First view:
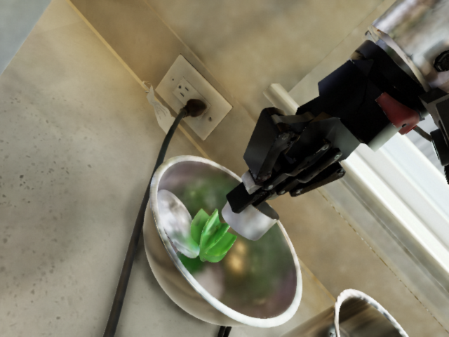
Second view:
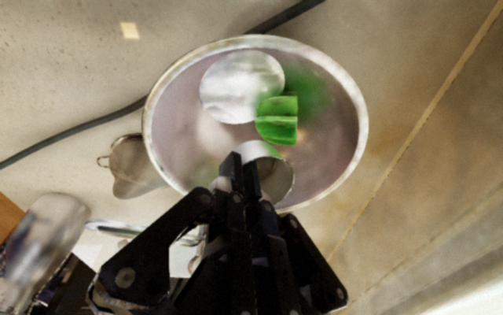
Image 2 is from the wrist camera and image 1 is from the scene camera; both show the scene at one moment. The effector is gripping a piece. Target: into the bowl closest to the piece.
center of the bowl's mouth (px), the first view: (234, 228)
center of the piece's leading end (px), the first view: (239, 225)
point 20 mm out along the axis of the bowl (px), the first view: (247, 217)
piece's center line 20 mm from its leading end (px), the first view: (251, 210)
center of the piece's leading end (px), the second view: (252, 162)
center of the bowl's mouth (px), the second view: (254, 156)
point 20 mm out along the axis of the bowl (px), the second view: (255, 171)
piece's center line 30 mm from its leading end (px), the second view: (262, 183)
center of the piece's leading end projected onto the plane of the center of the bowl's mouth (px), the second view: (252, 156)
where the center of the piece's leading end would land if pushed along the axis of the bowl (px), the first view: (234, 229)
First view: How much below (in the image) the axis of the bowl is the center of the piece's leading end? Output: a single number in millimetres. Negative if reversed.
0.9
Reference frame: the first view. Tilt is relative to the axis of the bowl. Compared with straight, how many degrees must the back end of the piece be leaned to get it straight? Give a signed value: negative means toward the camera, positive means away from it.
-13°
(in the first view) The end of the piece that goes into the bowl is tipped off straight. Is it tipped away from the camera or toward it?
toward
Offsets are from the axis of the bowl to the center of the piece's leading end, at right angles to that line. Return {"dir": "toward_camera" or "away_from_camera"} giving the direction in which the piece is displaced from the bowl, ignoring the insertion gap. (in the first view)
{"dir": "toward_camera"}
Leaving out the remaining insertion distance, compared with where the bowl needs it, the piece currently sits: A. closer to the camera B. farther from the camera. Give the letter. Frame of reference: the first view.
A
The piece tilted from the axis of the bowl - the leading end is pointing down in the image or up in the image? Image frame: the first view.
down
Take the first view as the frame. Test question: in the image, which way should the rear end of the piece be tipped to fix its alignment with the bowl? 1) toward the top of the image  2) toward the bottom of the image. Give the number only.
2
